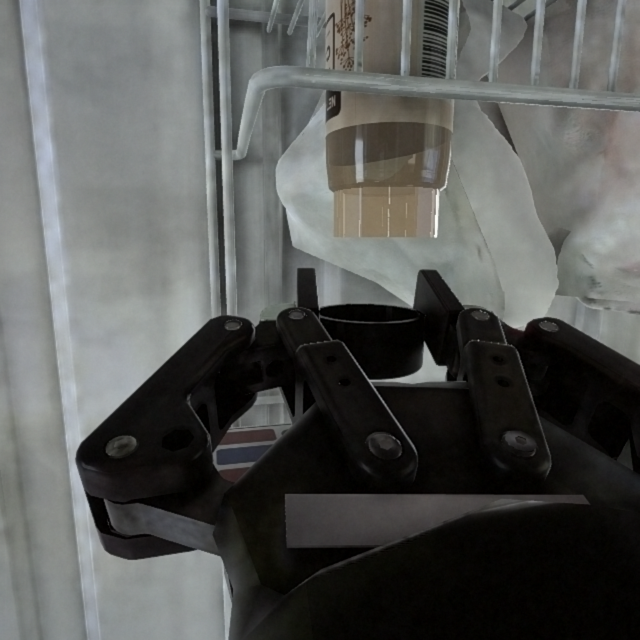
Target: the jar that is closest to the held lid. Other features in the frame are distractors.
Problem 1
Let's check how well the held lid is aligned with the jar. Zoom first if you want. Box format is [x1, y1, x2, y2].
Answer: [260, 210, 490, 440]
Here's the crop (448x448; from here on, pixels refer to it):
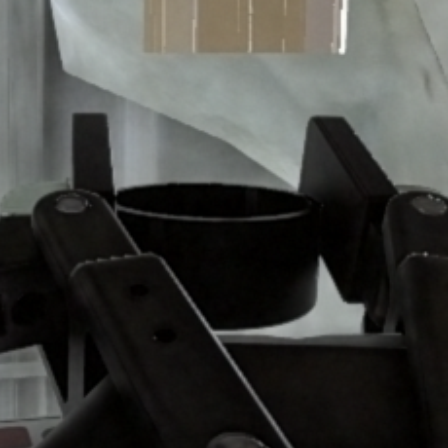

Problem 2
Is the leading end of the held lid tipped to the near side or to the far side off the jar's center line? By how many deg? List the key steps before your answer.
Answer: Leading end at (209, 198)
20 mm back along its center line: (206, 295)
If it were straight, that would be at (205, 295)
The difference has a component of 0.2 px to the near side
At about 1.43 px/mm, that's 0.2 / 1.43 = 0.1 mm
Its back end leans asin(0.1 / 20) = 0° that way
So: 0°
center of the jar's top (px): (242, 54)
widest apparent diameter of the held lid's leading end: 224 px
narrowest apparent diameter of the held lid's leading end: 39 px
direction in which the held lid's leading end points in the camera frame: [0.01, -0.98, -0.19]
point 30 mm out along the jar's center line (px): (236, 207)
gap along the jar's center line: 28.2 mm
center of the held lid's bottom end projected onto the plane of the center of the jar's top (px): (214, 54)
